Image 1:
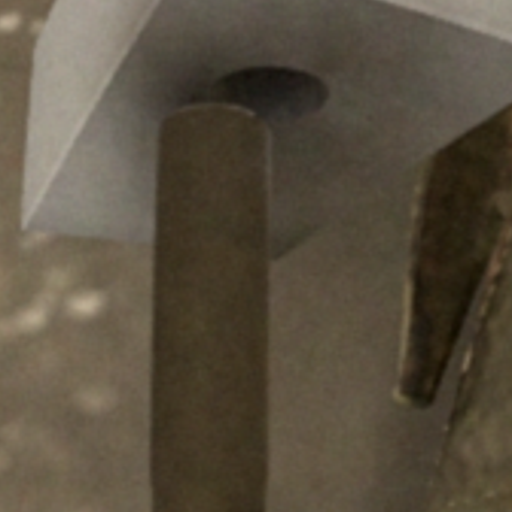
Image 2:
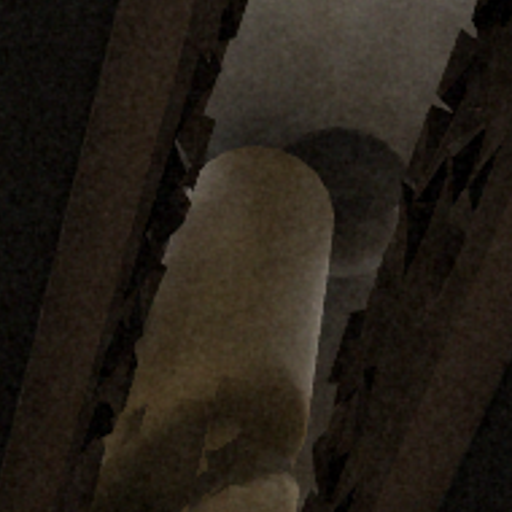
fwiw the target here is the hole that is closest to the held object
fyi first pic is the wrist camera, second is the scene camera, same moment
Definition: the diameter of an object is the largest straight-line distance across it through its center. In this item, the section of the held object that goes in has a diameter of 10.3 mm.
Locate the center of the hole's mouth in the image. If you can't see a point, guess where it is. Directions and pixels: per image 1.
(268, 95)

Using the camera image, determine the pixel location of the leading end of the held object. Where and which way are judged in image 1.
(213, 125)

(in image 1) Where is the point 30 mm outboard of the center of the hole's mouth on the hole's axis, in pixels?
(268, 400)

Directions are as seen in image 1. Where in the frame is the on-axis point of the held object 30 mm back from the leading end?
(209, 431)

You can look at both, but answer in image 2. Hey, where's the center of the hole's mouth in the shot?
(338, 203)

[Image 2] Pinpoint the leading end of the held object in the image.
(259, 214)

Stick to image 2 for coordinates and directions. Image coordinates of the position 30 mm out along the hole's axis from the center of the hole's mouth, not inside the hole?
(312, 378)

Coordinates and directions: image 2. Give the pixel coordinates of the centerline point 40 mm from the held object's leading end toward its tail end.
(198, 465)

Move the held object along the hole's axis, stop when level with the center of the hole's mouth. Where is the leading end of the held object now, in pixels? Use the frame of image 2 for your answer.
(262, 203)

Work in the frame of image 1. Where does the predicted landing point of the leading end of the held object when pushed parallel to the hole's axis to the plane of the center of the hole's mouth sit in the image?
(213, 103)

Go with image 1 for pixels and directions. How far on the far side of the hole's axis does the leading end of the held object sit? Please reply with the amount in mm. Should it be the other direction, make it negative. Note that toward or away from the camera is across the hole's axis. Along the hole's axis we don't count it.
1.8

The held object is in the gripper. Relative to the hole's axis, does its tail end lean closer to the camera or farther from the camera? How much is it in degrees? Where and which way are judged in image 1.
closer, 1°
